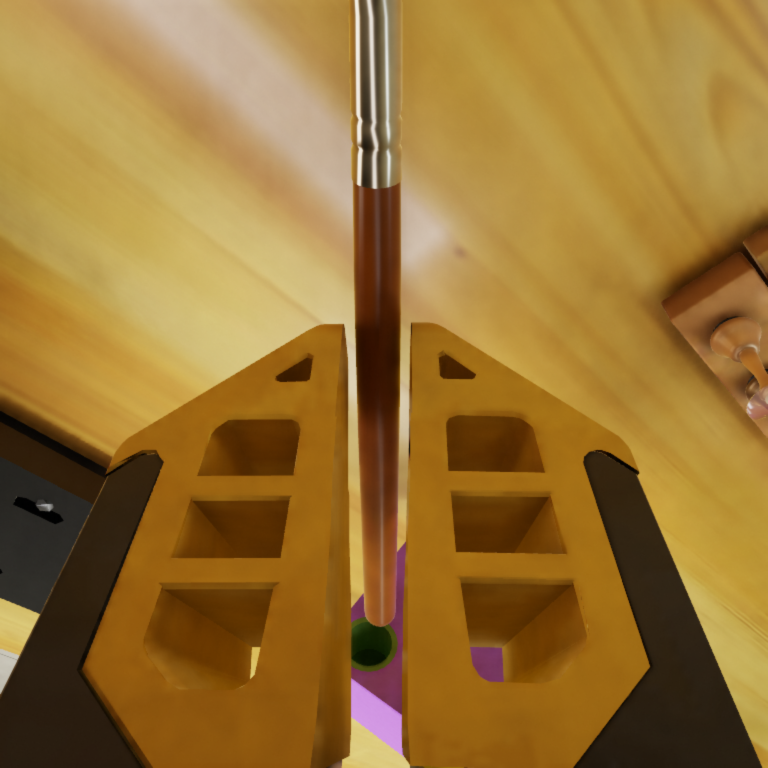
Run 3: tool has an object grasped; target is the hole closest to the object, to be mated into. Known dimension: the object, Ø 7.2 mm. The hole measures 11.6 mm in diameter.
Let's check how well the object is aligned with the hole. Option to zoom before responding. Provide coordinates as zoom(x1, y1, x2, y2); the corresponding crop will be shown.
zoom(300, 540, 470, 710)
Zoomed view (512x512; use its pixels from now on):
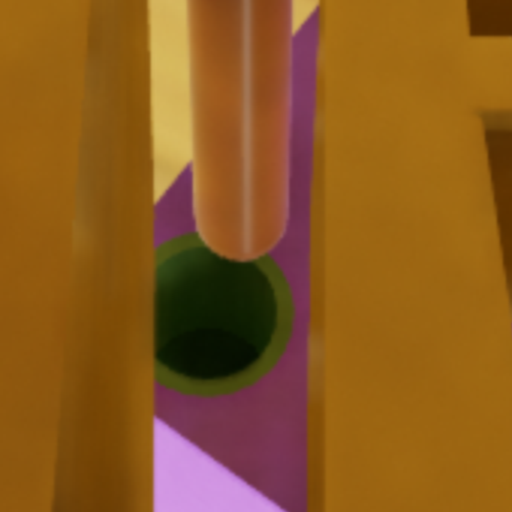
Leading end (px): (241, 228)
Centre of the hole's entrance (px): (207, 311)
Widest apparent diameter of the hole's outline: 140 px
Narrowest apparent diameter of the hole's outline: 133 px
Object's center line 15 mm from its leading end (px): (240, 123)
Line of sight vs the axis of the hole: 27°
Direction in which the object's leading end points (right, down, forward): [0.00, 0.75, 0.67]
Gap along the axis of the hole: 16 mm
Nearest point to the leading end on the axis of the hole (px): (207, 209)
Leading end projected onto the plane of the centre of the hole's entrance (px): (239, 330)

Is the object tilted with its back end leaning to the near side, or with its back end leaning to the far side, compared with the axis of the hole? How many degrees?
1° to the near side

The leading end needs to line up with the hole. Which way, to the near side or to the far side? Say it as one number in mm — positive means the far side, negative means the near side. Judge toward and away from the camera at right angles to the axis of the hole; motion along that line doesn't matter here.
2

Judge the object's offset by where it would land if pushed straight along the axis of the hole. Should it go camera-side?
No.

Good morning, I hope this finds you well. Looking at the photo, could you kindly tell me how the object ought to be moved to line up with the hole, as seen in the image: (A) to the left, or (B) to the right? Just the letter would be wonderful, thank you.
A

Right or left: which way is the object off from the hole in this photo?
It's off to the right.
